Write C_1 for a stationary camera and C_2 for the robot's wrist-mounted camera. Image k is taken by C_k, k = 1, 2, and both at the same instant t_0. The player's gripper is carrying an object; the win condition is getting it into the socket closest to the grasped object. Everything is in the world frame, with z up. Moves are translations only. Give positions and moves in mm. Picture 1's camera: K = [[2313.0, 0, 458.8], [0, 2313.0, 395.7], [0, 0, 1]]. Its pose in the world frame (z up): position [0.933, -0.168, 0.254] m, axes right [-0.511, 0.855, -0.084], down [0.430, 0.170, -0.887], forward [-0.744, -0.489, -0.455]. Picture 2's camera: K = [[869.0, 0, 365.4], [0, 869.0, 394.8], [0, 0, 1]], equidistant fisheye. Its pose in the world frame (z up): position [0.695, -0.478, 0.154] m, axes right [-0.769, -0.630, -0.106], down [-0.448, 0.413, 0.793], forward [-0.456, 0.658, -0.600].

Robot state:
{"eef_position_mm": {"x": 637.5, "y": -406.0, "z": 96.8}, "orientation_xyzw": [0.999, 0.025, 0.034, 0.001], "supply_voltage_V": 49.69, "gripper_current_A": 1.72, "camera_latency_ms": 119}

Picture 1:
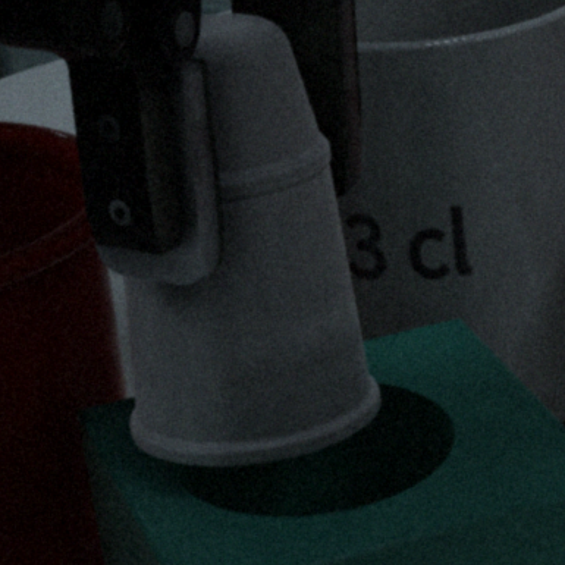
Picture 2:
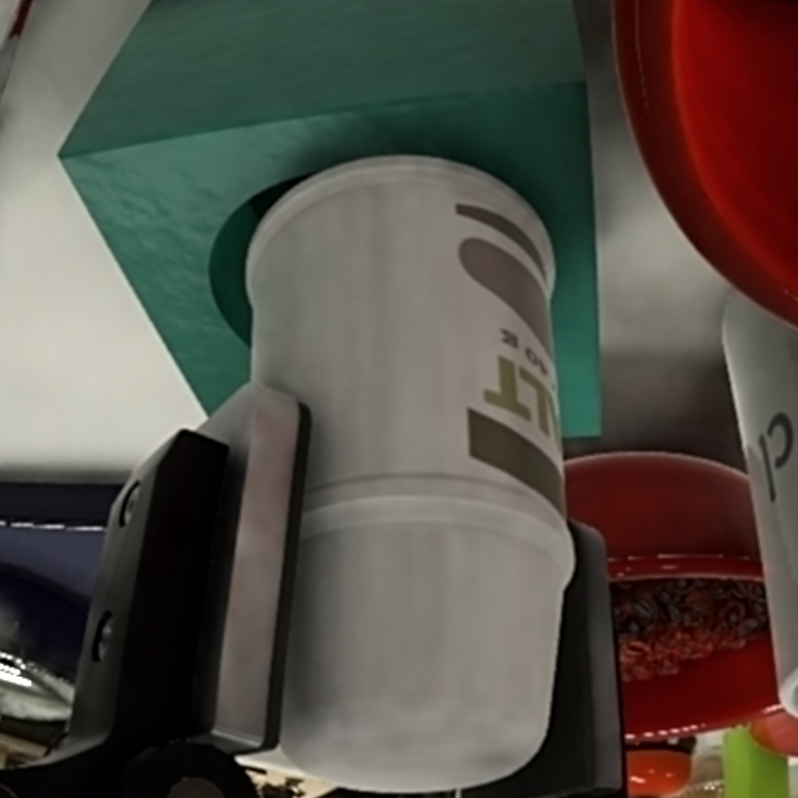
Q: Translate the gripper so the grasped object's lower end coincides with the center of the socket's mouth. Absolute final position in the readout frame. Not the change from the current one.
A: {"x": 636.0, "y": -395.0, "z": 92.5}
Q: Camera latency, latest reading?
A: 119 ms
